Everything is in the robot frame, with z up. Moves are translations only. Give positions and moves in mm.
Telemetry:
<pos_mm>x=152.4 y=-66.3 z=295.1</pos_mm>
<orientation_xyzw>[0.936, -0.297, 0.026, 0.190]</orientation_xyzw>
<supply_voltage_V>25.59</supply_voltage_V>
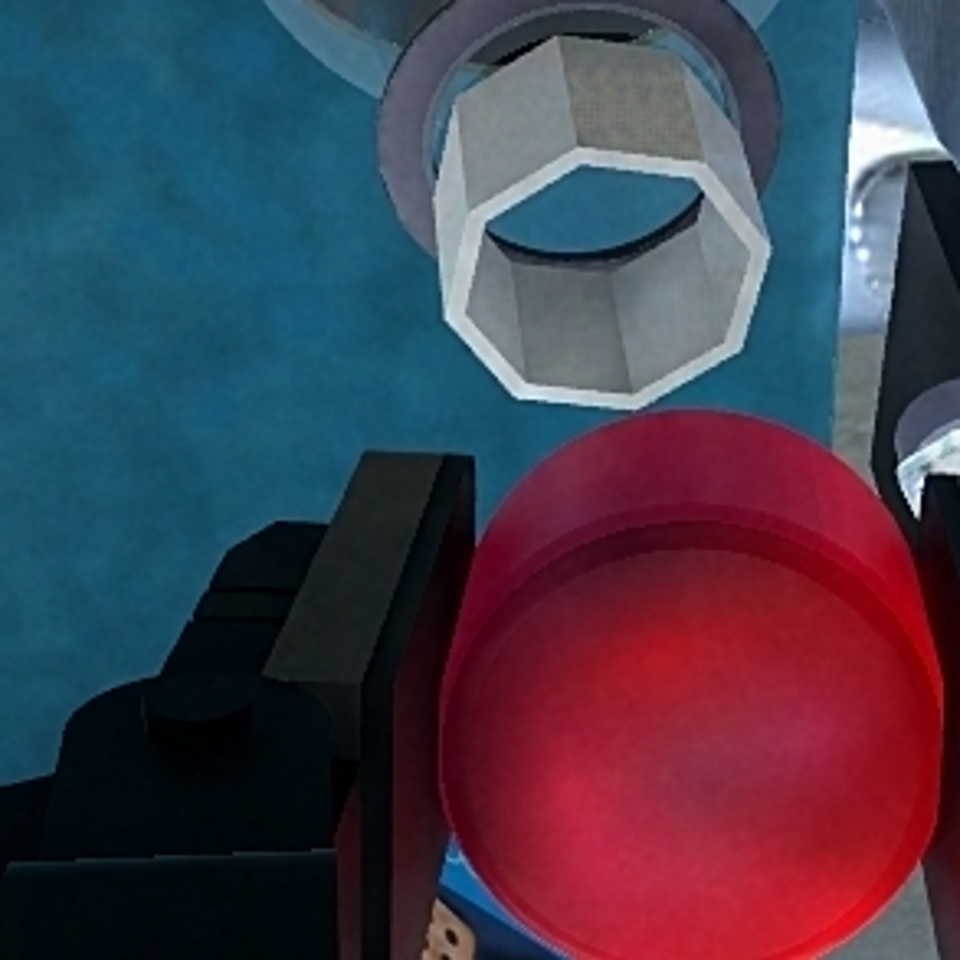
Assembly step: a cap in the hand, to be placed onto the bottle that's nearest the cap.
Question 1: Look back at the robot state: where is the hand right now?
x=152.4 y=-66.3 z=295.1
